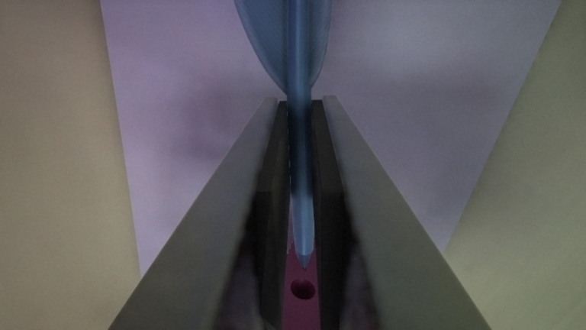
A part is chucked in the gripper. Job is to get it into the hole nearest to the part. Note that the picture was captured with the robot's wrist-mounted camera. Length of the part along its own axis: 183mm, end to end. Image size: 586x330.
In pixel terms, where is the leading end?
(305, 270)
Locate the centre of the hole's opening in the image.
(302, 289)
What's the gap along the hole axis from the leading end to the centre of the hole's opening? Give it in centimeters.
0.85 cm
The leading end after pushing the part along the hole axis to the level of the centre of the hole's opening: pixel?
(299, 287)
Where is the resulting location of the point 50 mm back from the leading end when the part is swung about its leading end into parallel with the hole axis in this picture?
(347, 139)
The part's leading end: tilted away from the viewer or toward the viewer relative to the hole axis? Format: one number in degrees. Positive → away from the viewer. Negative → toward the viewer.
-1
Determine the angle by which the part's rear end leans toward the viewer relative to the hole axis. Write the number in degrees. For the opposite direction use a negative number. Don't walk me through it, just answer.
-1
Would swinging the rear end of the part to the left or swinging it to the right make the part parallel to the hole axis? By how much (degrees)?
right, 16°
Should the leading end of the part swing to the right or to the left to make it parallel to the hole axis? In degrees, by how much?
left, 16°
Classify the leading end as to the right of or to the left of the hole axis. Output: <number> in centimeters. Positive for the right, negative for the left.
-0.13
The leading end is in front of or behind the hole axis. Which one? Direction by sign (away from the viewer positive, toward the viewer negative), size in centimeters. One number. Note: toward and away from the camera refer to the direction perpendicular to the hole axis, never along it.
0.01
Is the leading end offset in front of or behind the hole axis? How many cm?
behind, 0.01 cm
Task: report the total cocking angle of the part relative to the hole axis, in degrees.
16°
